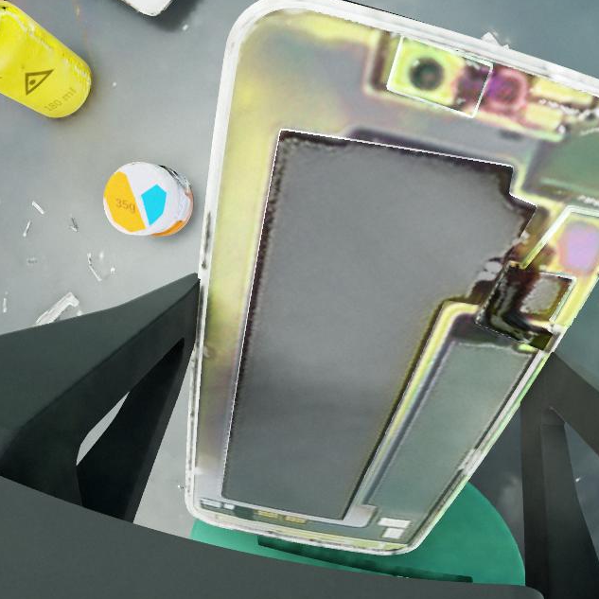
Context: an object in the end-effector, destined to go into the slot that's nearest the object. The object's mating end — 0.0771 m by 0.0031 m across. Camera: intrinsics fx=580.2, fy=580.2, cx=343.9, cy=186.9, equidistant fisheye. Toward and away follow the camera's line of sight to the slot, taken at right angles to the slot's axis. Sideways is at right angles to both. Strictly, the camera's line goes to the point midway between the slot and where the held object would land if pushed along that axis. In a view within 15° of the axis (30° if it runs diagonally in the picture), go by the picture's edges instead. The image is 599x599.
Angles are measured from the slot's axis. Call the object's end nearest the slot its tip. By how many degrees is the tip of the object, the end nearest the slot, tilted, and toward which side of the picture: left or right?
2° to the left
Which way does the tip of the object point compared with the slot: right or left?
Left
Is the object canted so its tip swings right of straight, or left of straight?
Left
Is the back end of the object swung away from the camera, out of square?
No
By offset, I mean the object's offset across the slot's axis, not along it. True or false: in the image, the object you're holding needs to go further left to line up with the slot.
False
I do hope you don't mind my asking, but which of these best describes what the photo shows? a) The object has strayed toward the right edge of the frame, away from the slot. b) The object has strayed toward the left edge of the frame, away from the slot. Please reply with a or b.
b
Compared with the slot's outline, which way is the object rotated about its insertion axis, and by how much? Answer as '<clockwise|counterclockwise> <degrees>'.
counterclockwise 5
